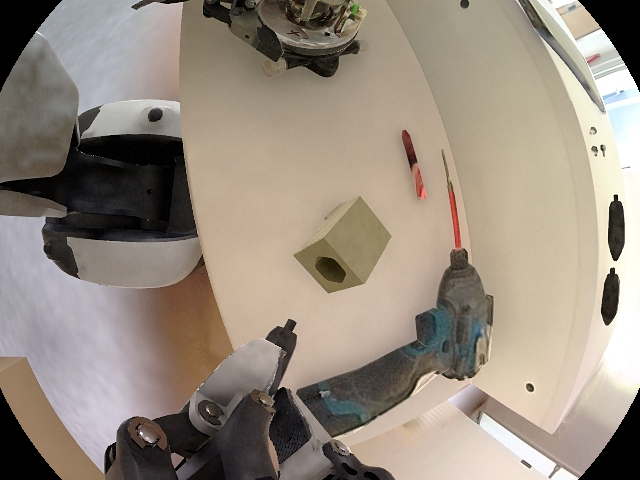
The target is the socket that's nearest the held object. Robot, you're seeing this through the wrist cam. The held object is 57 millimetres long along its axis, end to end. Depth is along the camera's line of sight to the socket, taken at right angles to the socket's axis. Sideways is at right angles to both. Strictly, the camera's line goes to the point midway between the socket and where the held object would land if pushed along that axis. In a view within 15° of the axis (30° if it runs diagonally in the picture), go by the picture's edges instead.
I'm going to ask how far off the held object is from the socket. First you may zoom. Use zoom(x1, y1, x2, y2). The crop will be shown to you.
zoom(220, 230, 380, 390)
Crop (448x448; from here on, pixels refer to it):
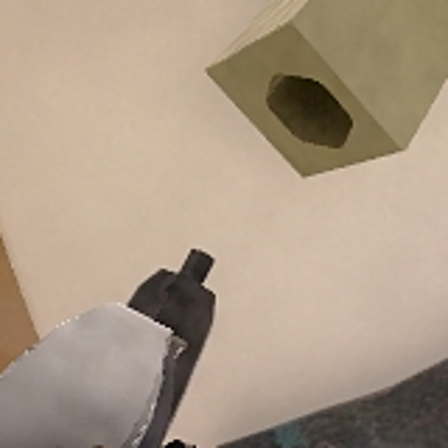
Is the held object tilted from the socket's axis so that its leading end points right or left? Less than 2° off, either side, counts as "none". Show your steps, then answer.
Leading end at (203, 256)
10 mm back along its center line: (180, 299)
If it were straight, that would be at (173, 294)
The difference has a component of 9.0 px right
At about 5.3 px/mm, that's 9.0 / 5.3 = 1.7 mm
Its tail end leans asin(1.7 / 10) = 10° that way, so its leading end points left
Answer: left
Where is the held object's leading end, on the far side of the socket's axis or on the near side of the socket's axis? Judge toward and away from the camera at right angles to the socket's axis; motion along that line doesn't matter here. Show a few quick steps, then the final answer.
Leading end at (203, 256), socket at (307, 112)
Gap along the axis ≈ 35.0 mm
Pushed straight in, it lands at (294, 136)
Its miss has a component of 27.3 px to the far side
Scale that way ≈ 2.58 px/mm
Offset = 27.3 / 2.58 = 10.6 mm
Answer: far side
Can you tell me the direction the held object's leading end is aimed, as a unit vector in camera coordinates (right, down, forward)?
[0.38, -0.68, 0.62]
